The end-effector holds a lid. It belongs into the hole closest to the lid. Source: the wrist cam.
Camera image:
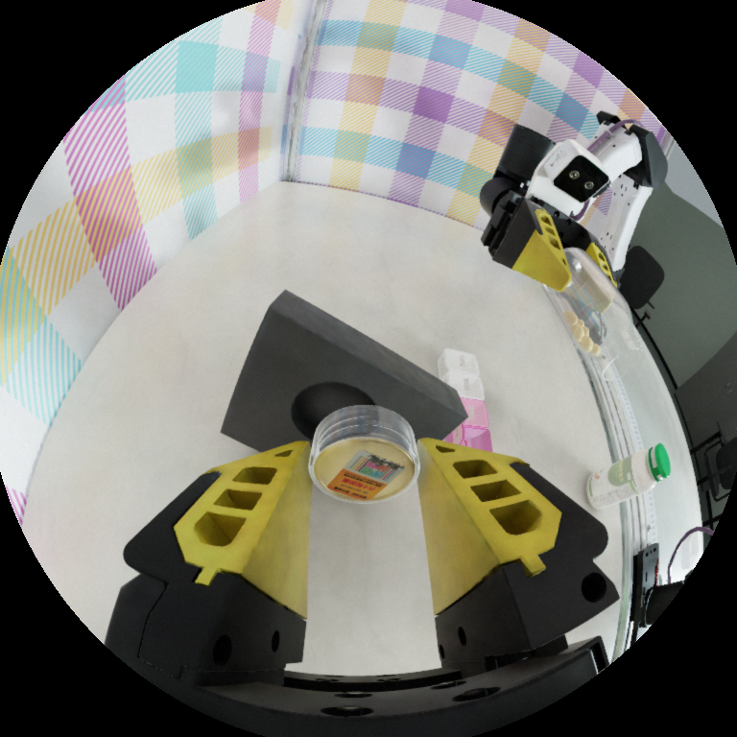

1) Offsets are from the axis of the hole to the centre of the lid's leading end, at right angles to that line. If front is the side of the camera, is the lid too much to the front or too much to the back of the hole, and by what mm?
Too much to the front, 4.4 mm.
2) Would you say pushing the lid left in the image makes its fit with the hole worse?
No
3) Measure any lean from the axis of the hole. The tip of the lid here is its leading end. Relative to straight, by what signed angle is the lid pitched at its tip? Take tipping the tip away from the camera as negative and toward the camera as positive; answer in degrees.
-4°
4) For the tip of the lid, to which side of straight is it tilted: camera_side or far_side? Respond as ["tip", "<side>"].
["tip", "far_side"]
